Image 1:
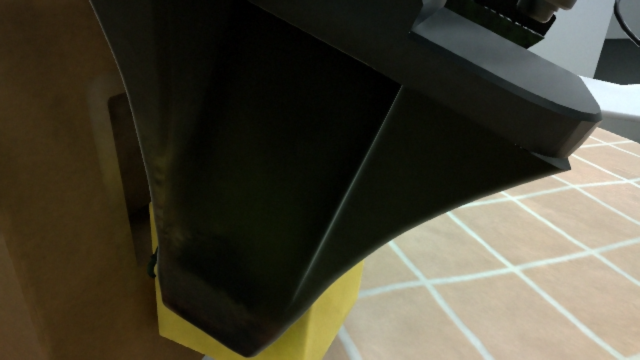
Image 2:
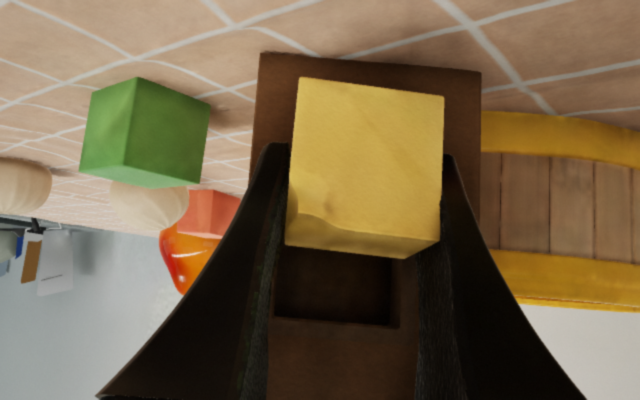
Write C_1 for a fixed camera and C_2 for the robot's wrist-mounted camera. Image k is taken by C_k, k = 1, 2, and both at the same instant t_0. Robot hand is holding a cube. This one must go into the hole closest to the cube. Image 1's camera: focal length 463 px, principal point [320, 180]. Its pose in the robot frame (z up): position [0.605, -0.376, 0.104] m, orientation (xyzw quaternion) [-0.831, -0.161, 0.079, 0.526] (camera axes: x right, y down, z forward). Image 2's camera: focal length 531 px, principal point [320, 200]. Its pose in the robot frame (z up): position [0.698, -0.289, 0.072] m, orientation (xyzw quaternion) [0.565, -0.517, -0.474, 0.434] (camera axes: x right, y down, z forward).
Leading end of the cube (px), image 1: [204, 235]
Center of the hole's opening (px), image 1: [183, 158]
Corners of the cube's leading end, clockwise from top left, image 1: [147, 202], [245, 145], [241, 258], [158, 337]
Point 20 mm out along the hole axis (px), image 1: [262, 175]
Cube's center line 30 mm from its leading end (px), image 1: [319, 278]
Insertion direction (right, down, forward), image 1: [-0.93, -0.20, 0.32]
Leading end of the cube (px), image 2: [349, 193]
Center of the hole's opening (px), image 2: [339, 259]
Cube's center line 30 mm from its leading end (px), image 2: [367, 161]
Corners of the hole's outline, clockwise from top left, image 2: [281, 191], [404, 199], [399, 329], [270, 321]
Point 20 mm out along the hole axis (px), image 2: [345, 254]
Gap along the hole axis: 4.6 mm
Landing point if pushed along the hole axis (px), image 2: [347, 195]
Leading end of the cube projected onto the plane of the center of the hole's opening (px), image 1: [187, 231]
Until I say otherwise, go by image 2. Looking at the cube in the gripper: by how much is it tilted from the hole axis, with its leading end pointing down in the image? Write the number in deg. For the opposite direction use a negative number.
4
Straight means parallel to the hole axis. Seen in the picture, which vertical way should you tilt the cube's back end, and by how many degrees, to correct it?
Down, 4°
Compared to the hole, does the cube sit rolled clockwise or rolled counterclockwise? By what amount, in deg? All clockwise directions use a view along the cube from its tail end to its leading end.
Clockwise, 1 deg
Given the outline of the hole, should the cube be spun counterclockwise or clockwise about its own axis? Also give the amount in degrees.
Counterclockwise, 1 deg
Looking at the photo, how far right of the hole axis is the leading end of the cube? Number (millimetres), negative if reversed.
2.6
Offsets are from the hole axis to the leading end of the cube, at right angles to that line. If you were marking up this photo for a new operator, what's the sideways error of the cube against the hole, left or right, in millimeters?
Right, 2.6 mm
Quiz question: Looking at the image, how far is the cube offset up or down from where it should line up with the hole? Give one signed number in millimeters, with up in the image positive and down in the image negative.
+18.6 mm
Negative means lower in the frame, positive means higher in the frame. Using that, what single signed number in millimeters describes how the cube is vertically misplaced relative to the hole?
+18.6 mm
